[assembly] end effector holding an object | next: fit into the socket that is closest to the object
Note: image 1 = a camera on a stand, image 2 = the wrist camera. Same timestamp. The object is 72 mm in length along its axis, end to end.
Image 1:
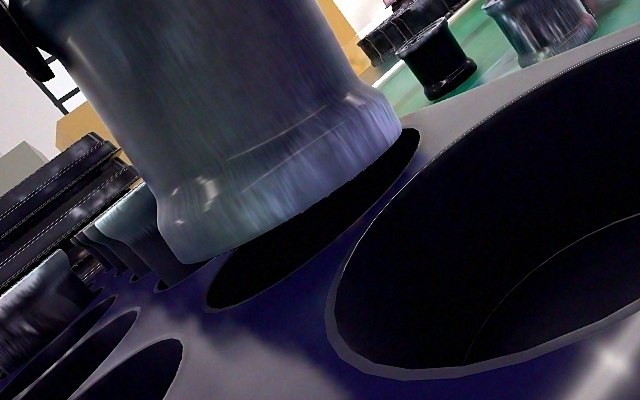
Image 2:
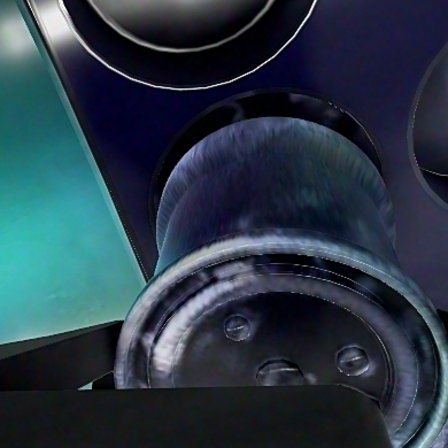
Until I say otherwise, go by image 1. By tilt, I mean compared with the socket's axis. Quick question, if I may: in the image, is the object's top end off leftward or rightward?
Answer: It is off 8° rightward.
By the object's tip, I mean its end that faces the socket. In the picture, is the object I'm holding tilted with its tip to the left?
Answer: Yes
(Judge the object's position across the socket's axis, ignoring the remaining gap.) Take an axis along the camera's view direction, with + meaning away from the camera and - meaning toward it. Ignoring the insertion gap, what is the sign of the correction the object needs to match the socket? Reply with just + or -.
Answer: -
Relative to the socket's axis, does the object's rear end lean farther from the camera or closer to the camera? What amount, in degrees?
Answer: Farther, 2°
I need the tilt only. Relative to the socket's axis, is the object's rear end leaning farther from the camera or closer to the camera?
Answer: Farther
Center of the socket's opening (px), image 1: (309, 212)
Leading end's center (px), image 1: (291, 192)
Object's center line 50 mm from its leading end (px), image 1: (192, 30)
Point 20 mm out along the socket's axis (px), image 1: (263, 155)
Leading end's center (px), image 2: (272, 221)
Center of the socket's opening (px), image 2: (268, 201)
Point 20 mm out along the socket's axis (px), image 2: (279, 231)
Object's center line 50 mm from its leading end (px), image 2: (277, 323)
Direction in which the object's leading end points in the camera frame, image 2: [0.10, -0.43, 0.90]
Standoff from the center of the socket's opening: 7.0 mm
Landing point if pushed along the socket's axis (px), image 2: (269, 211)
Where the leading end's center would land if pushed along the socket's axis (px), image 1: (306, 211)
